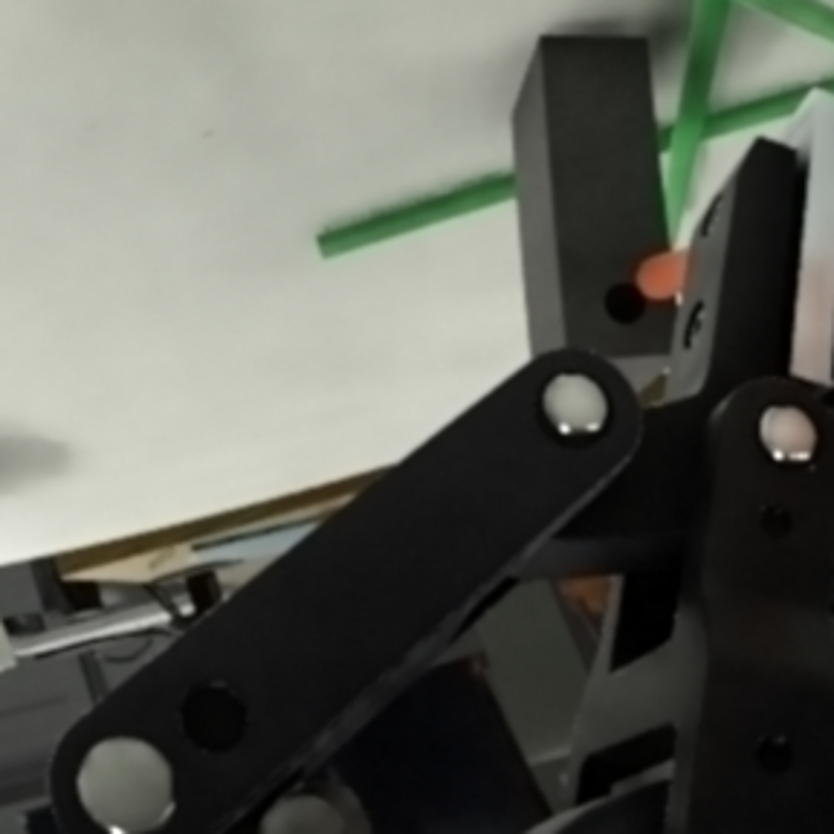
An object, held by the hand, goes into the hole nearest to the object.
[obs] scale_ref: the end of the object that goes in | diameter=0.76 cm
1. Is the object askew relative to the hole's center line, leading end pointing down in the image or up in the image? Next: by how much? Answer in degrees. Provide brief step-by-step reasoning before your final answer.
Leading end at (657, 278)
10 mm back along its center line: (671, 273)
If it were straight, that would be at (671, 262)
The difference has a component of 10.9 px down in the image
At about 5.36 px/mm, that's 10.9 / 5.36 = 2.0 mm
Its tail end leans asin(2.0 / 10) = 12° that way, so its leading end points up in the image
Final answer: 12° up
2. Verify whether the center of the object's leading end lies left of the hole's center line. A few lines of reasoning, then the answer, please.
Leading end at (657, 278), hole at (624, 303)
Gap along the axis ≈ 14.3 mm
Pushed straight in, it lands at (639, 298)
Its miss has a component of 14.0 px right
Scale that way ≈ 4.97 px/mm
Offset = 14.0 / 4.97 = 2.8 mm
Final answer: No
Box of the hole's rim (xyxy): [604, 282, 645, 324]
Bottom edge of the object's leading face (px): (654, 298)
